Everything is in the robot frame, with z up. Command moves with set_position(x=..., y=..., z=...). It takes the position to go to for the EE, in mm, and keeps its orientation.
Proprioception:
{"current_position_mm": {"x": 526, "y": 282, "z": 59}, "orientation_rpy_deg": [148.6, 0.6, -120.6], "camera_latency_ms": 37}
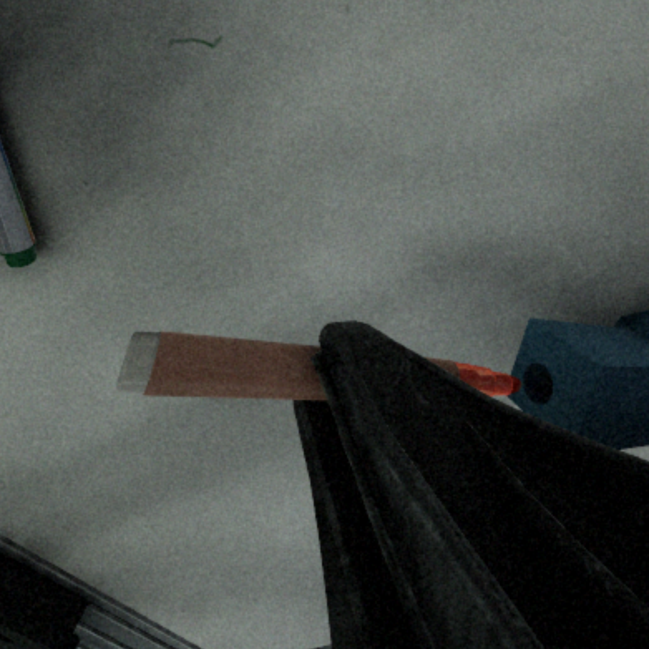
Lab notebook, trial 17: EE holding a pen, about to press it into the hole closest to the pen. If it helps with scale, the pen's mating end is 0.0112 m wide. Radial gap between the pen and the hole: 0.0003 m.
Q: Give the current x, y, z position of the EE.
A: {"x": 526, "y": 282, "z": 59}
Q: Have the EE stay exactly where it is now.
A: set_position(x=526, y=282, z=59)
